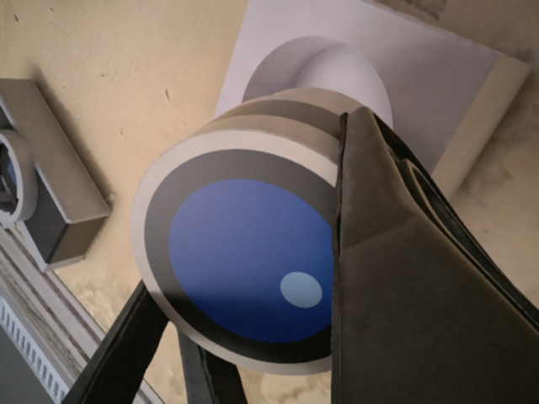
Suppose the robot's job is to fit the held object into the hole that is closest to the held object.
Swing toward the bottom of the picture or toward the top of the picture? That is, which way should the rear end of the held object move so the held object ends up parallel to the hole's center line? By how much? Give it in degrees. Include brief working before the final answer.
Leading end at (310, 176)
30 mm back along its center line: (278, 227)
If it were straight, that would be at (238, 193)
The difference has a component of 37.9 px toward the bottom of the picture
At about 4.47 px/mm, that's 37.9 / 4.47 = 8.5 mm
Its rear end leans asin(8.5 / 30) = 16° that way, so its leading end points toward the top of the picture
Answer: 16 degrees up

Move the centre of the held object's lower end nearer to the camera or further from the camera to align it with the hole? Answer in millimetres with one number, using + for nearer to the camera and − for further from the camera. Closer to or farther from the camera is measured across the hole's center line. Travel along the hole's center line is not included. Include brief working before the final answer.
Leading end at (310, 176), hole at (306, 131)
Gap along the axis ≈ 22.8 mm
Pushed straight in, it lands at (350, 167)
Its miss has a component of 38.1 px nearer to the camera
Scale that way ≈ 2.69 px/mm
Offset = 38.1 / 2.69 = 14.2 mm
Answer: -14.2

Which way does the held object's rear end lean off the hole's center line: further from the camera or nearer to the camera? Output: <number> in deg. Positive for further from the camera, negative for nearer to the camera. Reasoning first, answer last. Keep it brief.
Leading end at (310, 176)
30 mm back along its center line: (278, 227)
If it were straight, that would be at (238, 193)
The difference has a component of 27.6 px nearer to the camera
At about 3.42 px/mm, that's 27.6 / 3.42 = 8.1 mm
Its rear end leans asin(8.1 / 30) = 16° that way, so its leading end points further from the camera
Answer: -16

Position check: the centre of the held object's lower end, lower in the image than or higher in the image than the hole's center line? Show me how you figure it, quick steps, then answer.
Leading end at (310, 176), hole at (306, 131)
Gap along the axis ≈ 22.8 mm
Pushed straight in, it lands at (350, 167)
Its miss has a component of 42.5 px toward the bottom of the picture
Scale that way ≈ 3.12 px/mm
Offset = 42.5 / 3.12 = 13.6 mm
Answer: Lower
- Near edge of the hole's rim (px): (392, 114)
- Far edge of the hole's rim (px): (240, 143)
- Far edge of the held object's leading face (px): (234, 193)
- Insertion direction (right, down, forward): [0.61, -0.17, 0.77]
